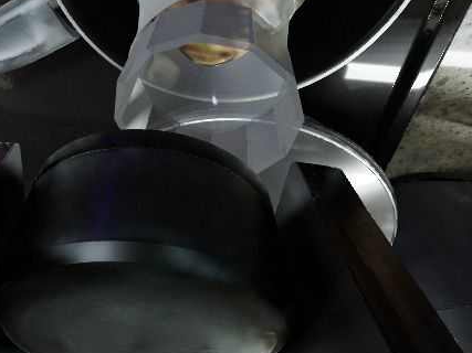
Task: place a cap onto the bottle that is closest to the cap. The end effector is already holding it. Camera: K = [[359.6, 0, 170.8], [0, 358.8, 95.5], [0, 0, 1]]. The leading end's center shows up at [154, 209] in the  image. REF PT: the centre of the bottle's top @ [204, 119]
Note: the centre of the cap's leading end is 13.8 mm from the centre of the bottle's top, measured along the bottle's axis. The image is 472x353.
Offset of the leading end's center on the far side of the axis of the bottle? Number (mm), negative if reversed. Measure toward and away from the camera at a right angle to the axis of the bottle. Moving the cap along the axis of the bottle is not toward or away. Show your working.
Leading end at [154, 209], bottle at [204, 119]
Gap along the axis ≈ 13.8 mm
Pushed straight on, it lands at [166, 152]
Its miss has a component of 38.7 px to the far side
Scale that way ≈ 3.84 px/mm
Offset = 38.7 / 3.84 = 10.1 mm
Answer: 10.1
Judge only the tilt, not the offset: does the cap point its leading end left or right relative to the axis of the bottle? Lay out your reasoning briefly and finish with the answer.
Leading end at [154, 209]
10 mm back along its center line: [150, 265]
If it were straight, that would be at [143, 265]
The difference has a component of 7.4 px right
At about 6.75 px/mm, that's 7.4 / 6.75 = 1.1 mm
Its back end leans asin(1.1 / 10) = 6° that way, so its leading end points left
Answer: Left
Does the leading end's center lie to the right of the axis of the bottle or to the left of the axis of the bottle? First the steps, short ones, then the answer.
Leading end at [154, 209], bottle at [204, 119]
Gap along the axis ≈ 13.8 mm
Pushed straight on, it lands at [166, 152]
Its miss has a component of 32.2 px left
Scale that way ≈ 5.21 px/mm
Offset = 32.2 / 5.21 = 6.2 mm
Answer: Left
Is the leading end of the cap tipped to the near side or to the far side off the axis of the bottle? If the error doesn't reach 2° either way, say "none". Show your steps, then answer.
Leading end at [154, 209]
10 mm back along its center line: [150, 265]
If it were straight, that would be at [143, 265]
The difference has a component of 0.5 px to the near side
At about 3.51 px/mm, that's 0.5 / 3.51 = 0.1 mm
Its back end leans asin(0.1 / 10) = 1° that way, so its leading end points to the far side
Answer: none
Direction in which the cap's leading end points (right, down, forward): [0.03, -0.58, 0.81]
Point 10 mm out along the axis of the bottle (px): [201, 158]
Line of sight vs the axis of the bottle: 39°
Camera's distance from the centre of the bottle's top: 6.6 cm
